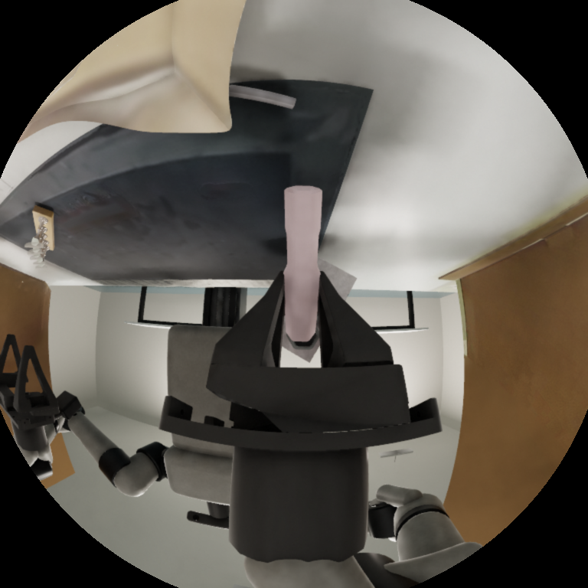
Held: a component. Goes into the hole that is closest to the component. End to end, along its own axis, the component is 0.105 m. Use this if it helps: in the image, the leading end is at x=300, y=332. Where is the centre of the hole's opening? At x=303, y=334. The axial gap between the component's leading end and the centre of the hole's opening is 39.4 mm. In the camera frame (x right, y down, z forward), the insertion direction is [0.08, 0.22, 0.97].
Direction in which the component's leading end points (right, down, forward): [0.00, 0.79, 0.61]
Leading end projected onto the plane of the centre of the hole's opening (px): x=302, y=334
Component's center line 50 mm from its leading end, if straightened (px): x=295, y=328
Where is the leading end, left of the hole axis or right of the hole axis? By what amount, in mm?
Left, 0.3 mm
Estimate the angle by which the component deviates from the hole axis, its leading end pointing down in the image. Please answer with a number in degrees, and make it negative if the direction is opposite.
40
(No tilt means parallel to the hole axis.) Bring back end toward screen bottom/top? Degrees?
Toward screen bottom, 40°
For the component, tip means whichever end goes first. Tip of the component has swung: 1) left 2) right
1
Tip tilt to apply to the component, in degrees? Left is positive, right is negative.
-3°
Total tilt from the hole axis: 40 degrees
